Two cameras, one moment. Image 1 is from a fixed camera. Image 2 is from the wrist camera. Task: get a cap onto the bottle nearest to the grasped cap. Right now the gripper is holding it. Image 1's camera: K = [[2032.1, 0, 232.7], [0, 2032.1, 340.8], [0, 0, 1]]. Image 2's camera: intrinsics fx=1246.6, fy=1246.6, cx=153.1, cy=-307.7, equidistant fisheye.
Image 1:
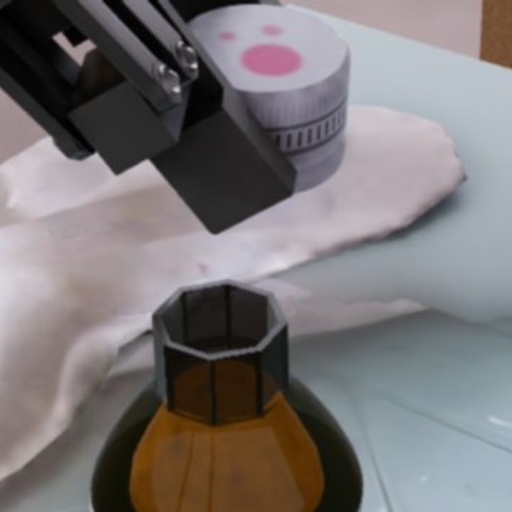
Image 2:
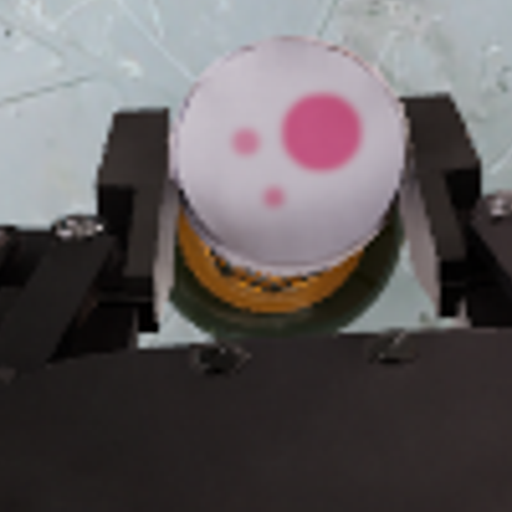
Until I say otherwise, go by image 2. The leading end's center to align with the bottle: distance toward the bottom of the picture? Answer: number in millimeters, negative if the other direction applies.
7.5
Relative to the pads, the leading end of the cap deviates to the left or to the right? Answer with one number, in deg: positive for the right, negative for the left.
0
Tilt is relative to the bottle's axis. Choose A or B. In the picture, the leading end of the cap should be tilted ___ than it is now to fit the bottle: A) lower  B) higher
B
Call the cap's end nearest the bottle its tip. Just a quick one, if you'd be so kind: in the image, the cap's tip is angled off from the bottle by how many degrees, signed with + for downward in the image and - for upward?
+4°
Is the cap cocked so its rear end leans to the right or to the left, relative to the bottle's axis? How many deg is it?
Right, 1°
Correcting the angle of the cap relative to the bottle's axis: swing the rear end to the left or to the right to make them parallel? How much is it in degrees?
Left, 1°
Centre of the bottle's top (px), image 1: (218, 318)
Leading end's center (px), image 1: (255, 146)
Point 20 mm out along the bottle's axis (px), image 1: (214, 222)
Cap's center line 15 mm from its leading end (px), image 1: (259, 66)
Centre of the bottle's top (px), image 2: (273, 222)
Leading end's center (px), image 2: (286, 167)
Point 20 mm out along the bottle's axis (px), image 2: (273, 223)
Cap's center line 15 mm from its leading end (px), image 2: (289, 154)
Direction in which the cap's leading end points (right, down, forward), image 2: [0.07, 0.47, 0.88]
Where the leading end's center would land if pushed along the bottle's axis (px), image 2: (283, 175)
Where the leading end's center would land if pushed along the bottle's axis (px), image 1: (260, 327)
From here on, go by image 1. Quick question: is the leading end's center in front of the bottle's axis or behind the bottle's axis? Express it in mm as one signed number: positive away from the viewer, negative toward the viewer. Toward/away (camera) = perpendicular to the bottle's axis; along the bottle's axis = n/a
-2.9
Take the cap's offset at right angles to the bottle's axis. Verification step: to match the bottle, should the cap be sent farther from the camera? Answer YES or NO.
YES
